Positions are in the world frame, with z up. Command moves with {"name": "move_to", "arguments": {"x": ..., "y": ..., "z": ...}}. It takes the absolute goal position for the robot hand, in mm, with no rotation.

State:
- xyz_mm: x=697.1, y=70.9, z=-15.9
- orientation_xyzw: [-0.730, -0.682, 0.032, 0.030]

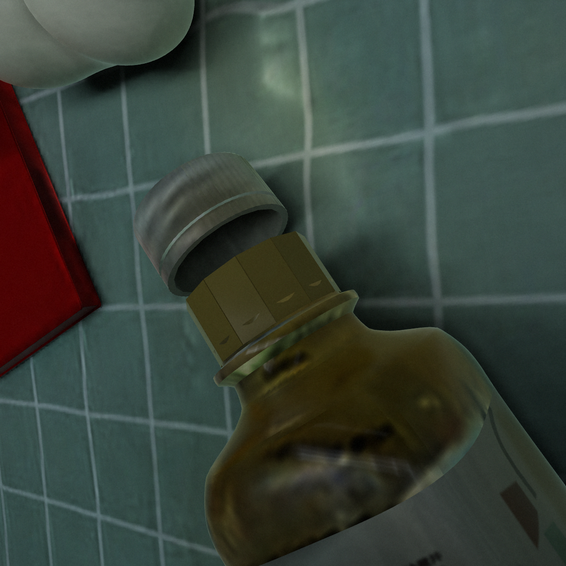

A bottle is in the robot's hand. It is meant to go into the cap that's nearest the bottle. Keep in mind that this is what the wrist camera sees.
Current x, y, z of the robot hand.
x=697.1, y=70.9, z=-15.9

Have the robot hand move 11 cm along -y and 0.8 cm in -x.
{"name": "move_to", "arguments": {"x": 689.1, "y": -39.1, "z": -15.9}}
